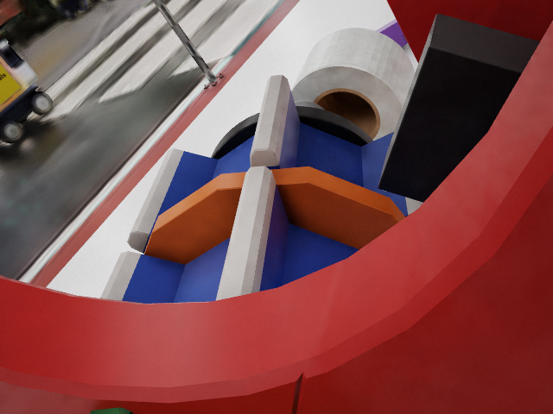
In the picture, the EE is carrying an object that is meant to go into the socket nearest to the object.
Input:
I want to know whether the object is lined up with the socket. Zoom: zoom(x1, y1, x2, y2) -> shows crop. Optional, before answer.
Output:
zoom(160, 20, 430, 290)
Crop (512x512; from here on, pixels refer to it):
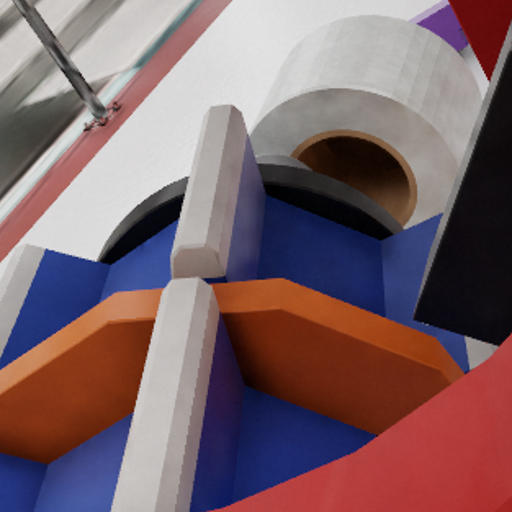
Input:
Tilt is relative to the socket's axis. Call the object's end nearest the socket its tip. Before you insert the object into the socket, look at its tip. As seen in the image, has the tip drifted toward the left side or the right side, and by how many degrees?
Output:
The left side, 8 degrees
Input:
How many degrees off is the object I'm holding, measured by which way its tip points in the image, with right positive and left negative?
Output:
-8°
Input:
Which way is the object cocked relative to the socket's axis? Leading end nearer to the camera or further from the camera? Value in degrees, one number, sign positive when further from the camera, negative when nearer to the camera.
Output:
12
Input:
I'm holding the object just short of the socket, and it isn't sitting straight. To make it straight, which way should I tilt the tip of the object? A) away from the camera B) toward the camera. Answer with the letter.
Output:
B
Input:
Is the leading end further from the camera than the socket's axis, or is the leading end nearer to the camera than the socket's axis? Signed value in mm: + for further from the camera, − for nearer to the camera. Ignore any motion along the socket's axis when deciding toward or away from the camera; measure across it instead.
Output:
5.0
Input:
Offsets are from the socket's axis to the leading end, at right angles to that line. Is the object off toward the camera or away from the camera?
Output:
away from the camera
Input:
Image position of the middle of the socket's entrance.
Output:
[349, 188]
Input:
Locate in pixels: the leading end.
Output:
[272, 199]
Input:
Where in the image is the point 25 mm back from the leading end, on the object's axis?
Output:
[265, 272]
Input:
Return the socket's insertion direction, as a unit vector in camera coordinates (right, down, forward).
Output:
[0.27, -0.65, 0.71]
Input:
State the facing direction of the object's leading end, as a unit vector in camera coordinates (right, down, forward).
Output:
[0.08, -0.55, 0.83]
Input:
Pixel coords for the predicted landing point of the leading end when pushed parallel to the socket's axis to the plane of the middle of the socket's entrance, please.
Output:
[278, 187]
